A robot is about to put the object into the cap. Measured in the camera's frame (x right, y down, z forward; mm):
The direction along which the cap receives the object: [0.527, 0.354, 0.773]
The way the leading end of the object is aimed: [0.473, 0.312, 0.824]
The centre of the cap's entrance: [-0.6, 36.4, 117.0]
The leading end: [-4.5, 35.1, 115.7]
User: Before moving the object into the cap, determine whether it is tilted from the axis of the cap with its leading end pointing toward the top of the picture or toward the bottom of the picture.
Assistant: up
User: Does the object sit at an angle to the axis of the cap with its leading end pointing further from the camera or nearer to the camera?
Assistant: further
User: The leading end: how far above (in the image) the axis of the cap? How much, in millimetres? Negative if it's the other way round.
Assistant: 0.0
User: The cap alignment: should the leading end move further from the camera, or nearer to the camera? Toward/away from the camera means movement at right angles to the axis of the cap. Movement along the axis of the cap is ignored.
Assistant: nearer
